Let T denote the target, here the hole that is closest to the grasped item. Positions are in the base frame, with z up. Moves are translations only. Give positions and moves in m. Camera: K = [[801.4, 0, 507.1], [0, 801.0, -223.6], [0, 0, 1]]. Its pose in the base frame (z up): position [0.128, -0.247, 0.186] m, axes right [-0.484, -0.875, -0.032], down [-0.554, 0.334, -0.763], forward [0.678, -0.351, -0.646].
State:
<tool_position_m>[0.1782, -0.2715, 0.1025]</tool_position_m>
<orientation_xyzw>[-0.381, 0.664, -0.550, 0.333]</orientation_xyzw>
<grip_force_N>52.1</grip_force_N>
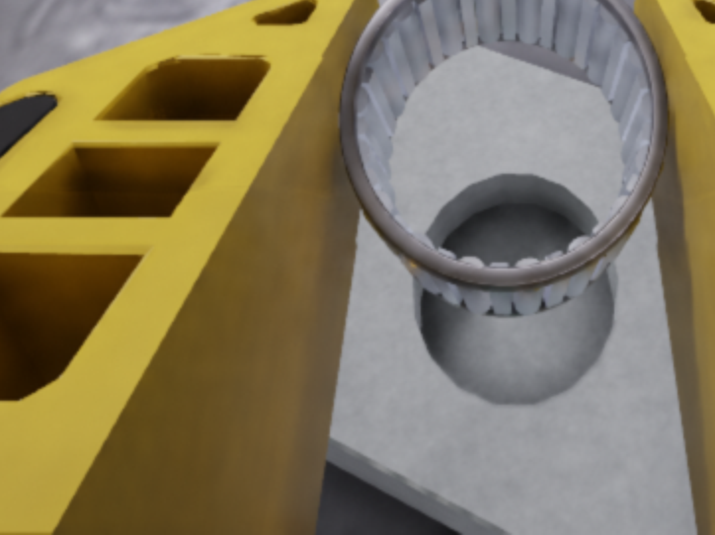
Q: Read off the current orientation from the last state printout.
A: [-0.381, 0.664, -0.550, 0.333]

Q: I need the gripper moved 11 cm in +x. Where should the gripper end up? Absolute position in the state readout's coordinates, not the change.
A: [0.2882, -0.2715, 0.1025]
